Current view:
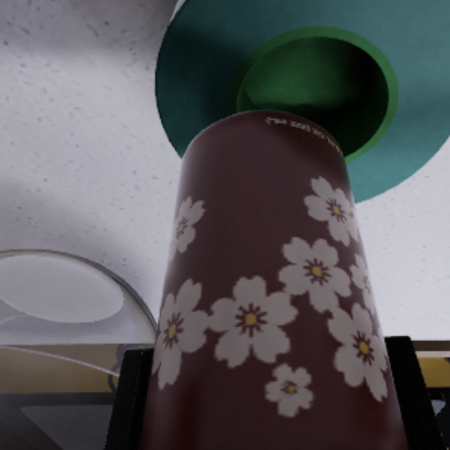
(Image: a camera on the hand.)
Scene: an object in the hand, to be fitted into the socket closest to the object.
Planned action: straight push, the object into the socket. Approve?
No. Tilt the object's rear end 6° to the near side, pivoting on its leading end. Move the object 19.8 mm right and 6.6 mm to the near side. Then slide it straight in.
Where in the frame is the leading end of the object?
[263, 157]
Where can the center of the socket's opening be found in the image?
[312, 109]
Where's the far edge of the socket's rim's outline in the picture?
[313, 165]
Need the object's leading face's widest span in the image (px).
130 px
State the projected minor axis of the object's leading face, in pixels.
91 px
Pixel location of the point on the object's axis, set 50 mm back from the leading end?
[267, 283]
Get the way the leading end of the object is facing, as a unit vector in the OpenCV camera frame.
[-0.04, -0.75, 0.66]
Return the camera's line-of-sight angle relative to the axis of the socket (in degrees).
34°
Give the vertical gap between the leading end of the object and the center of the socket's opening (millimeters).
18.6 mm
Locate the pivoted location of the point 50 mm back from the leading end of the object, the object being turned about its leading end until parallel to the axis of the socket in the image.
[263, 275]
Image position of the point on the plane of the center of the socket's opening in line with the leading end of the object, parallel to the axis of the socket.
[262, 127]
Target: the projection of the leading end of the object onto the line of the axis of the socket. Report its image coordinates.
[317, 139]
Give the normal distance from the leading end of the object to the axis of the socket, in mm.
20.9 mm
